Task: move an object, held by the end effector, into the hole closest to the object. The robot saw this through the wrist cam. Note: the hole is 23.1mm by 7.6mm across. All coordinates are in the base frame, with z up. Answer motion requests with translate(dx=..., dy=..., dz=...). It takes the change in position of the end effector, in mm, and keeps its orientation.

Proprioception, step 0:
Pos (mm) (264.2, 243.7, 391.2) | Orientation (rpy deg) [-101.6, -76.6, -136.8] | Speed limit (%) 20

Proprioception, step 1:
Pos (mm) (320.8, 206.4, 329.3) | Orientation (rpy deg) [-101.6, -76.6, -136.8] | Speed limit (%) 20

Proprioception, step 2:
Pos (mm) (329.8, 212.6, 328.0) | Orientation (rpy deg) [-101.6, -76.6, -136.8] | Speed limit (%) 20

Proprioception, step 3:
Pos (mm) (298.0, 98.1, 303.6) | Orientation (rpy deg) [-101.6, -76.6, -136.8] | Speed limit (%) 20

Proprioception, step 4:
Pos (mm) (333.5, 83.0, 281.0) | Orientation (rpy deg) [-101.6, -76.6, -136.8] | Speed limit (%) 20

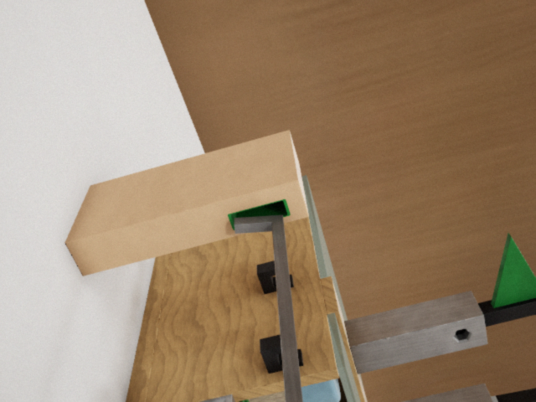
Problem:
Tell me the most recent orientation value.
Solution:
[-101.6, -76.6, -136.8]
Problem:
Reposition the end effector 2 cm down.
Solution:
translate(dx=0.0, dy=0.0, dz=-20.0)
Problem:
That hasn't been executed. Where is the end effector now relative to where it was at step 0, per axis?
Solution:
(69.3, -160.7, -110.2)
